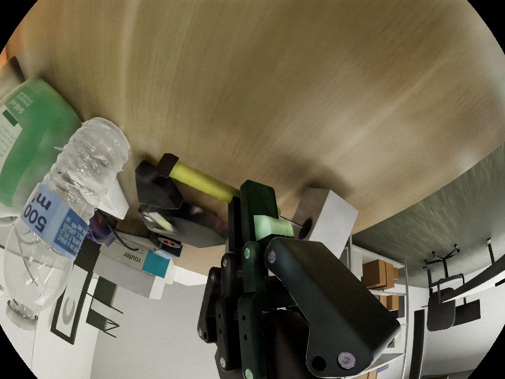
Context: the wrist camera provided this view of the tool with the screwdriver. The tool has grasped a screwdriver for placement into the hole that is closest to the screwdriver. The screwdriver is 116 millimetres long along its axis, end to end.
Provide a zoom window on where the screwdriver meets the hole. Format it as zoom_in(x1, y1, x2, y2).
zoom_in(240, 190, 340, 290)
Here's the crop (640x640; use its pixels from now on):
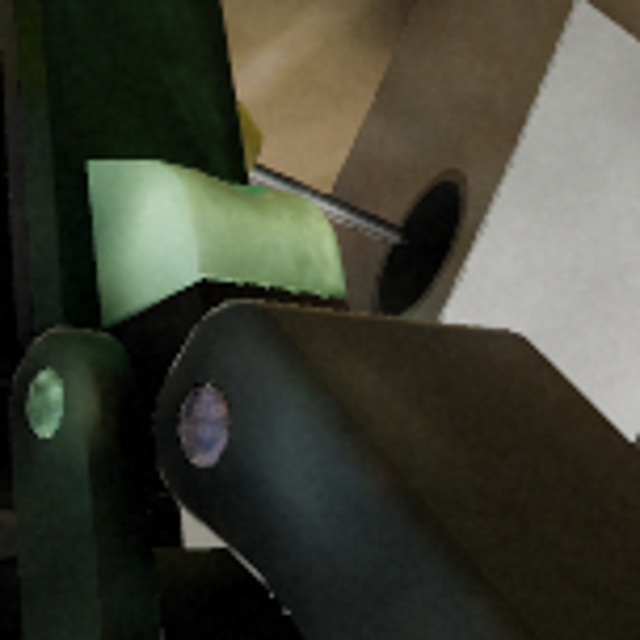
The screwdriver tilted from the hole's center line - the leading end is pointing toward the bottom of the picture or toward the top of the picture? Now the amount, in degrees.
2° up
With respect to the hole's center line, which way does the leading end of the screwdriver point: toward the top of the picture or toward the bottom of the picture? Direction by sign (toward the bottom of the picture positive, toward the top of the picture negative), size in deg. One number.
-2
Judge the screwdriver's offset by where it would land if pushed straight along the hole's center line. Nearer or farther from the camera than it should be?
farther
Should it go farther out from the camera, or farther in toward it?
Farther in toward the camera, 3 mm.
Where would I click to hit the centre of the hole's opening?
(419,248)
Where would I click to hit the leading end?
(408,240)
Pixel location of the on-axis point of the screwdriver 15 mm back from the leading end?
(323,203)
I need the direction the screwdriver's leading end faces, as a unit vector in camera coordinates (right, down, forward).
[0.82, 0.41, 0.41]
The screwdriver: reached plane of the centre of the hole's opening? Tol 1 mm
Yes
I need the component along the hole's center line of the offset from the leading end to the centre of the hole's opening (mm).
0
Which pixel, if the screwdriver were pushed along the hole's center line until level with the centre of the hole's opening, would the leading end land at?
(408,241)
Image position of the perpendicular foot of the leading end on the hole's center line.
(418,248)
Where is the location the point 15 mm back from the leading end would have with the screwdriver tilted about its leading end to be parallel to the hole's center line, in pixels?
(322,197)
